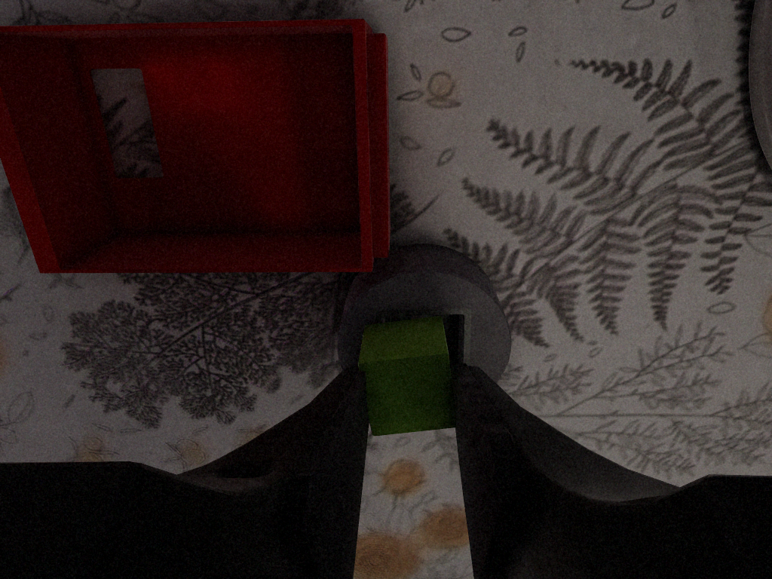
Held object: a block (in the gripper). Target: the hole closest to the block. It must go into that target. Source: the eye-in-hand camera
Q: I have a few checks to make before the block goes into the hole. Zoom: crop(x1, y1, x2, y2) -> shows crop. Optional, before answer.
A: crop(320, 300, 500, 480)
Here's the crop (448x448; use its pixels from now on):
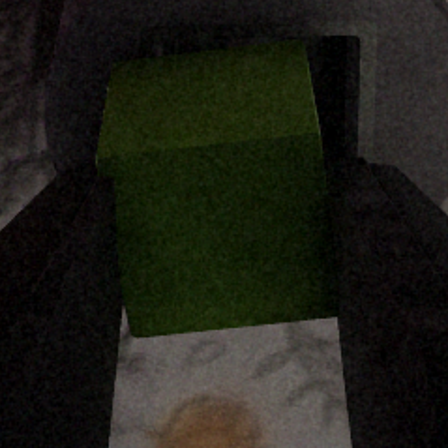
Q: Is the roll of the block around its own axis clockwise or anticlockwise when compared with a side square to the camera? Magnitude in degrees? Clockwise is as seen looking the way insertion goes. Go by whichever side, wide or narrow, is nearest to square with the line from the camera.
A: Anticlockwise, 6.9°
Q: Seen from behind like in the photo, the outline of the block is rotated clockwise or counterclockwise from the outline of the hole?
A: counterclockwise
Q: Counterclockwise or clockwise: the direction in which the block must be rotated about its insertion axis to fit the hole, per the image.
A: clockwise
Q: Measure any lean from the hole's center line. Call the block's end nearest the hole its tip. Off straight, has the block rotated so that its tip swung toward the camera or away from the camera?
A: Away from the camera
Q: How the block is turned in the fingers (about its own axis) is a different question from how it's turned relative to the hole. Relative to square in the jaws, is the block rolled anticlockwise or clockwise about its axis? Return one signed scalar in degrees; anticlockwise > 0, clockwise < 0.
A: 7.4
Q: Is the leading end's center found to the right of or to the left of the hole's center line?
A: Left
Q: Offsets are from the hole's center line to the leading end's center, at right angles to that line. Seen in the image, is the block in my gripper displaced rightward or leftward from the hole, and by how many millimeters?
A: Leftward, 5 mm
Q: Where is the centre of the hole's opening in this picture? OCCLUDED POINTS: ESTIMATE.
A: [259, 124]
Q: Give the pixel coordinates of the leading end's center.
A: [219, 132]
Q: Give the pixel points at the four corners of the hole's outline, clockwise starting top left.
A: [156, 40], [360, 35], [356, 204], [164, 208]
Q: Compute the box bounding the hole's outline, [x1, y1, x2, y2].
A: [156, 35, 360, 208]
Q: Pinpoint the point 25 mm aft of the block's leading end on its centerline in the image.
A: [221, 241]
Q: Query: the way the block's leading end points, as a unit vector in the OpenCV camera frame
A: [0.03, -0.37, 0.93]
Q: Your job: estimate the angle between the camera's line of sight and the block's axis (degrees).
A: 28.9°
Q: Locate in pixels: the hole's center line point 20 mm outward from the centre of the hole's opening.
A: [266, 216]
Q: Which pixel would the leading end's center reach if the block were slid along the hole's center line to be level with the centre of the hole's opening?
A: [219, 126]
